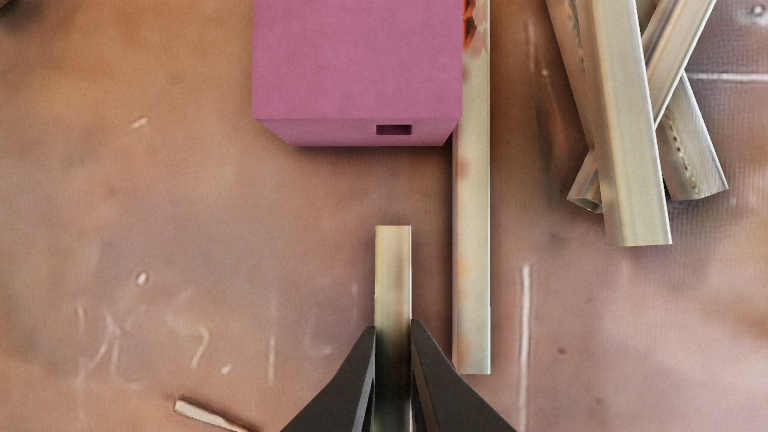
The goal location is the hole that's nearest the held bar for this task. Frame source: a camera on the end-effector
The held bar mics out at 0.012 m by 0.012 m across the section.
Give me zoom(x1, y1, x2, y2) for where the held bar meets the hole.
zoom(230, 50, 550, 370)
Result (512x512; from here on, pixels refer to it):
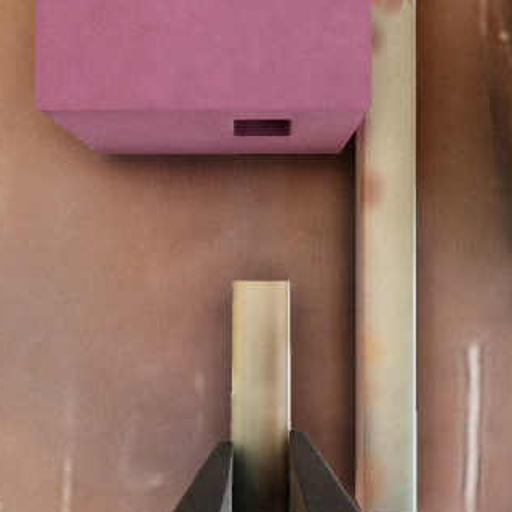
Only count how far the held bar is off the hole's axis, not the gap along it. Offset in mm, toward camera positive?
-5.7 mm
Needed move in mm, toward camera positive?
5.7 mm
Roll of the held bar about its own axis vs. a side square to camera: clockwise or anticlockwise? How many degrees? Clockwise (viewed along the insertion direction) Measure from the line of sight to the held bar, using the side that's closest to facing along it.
0.6° anticlockwise
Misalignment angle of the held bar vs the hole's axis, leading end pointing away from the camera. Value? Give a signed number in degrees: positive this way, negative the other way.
7.7
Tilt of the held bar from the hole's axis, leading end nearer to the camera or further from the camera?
Further
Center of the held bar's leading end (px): x=262, y=284
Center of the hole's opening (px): x=262, y=128
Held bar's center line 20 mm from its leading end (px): x=261, y=377
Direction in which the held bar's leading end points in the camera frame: [0.01, -0.99, 0.15]
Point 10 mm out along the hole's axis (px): x=261, y=176
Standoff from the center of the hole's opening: 32.7 mm
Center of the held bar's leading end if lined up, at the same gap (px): x=261, y=284
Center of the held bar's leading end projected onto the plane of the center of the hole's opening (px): x=262, y=135
